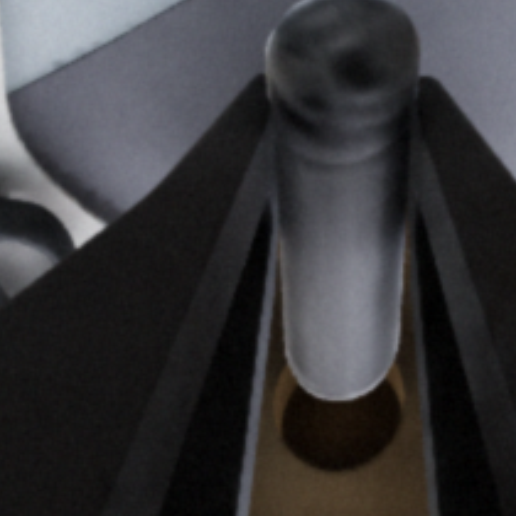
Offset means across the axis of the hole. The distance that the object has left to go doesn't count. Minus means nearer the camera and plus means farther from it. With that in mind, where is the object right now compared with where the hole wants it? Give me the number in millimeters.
+4 mm

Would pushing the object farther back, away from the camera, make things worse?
Yes

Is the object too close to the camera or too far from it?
Too far

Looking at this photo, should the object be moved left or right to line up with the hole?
It should be moved left.

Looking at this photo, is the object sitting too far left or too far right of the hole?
It's sitting too far right.

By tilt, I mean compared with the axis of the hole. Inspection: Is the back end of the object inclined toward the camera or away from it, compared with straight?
The back end is inclined 16° away from the camera.

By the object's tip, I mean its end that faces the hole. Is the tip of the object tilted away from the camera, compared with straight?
No

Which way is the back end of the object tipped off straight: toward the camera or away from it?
The back end is tipped away from the camera.

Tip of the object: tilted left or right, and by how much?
Left by 3°

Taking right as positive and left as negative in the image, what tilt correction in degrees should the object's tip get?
3°

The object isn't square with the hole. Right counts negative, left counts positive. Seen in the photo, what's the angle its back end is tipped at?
-3°
